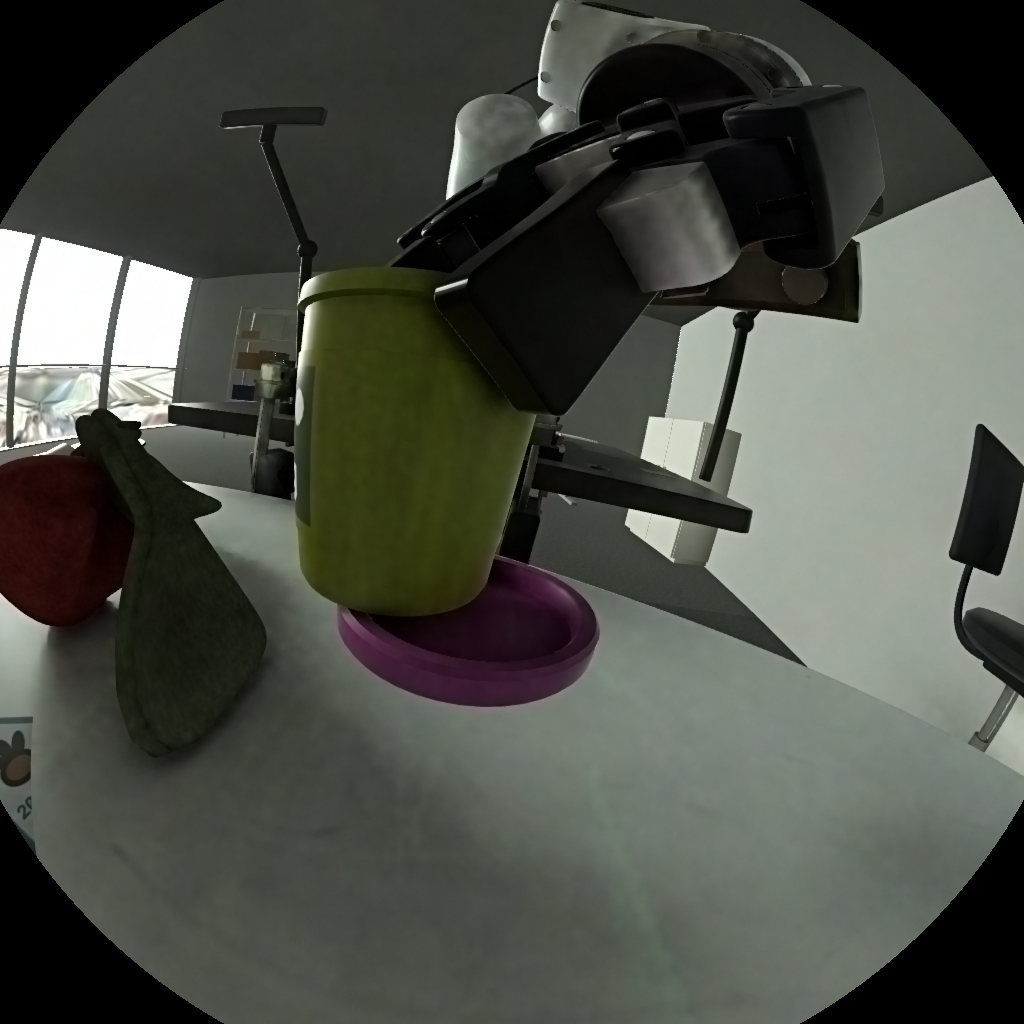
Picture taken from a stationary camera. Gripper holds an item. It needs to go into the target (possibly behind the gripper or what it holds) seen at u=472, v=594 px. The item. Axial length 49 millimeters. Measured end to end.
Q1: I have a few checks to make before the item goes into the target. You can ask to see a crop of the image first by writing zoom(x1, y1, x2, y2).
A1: zoom(200, 230, 730, 760)
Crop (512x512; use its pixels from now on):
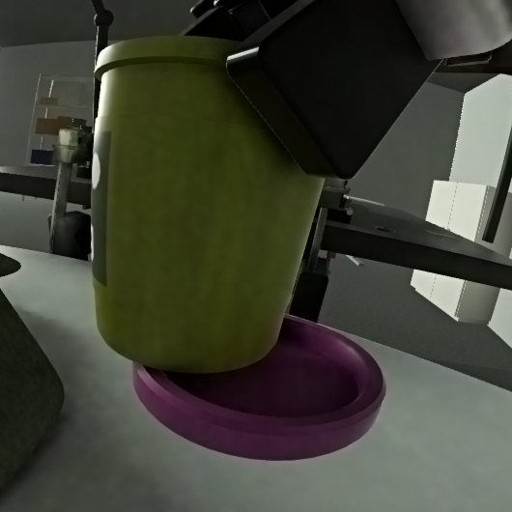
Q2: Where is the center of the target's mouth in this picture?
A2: [263, 352]
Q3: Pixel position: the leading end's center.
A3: [187, 329]
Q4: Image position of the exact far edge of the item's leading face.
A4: [198, 299]
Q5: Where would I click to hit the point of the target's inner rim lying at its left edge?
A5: [155, 336]
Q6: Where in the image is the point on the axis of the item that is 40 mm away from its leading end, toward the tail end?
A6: [211, 127]
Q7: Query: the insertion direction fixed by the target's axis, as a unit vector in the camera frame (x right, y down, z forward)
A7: [-0.18, 0.96, 0.23]
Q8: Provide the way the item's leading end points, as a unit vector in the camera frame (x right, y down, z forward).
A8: [-0.17, 0.96, 0.23]
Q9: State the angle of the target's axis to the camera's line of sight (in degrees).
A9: 64°
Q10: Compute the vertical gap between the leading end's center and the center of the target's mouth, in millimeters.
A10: 1 mm
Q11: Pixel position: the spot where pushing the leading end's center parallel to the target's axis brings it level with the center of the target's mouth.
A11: [187, 331]
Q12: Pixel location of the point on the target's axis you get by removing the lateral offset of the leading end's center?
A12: [263, 349]
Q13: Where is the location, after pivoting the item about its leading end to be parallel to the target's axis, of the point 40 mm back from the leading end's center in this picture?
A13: [215, 128]
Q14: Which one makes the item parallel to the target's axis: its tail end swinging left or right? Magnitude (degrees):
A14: right, 1°
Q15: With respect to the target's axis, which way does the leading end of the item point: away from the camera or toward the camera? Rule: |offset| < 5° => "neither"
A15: neither
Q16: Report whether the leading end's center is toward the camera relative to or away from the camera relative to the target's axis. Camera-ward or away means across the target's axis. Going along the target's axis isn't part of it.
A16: away
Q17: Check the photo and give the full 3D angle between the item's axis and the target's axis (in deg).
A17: 1°
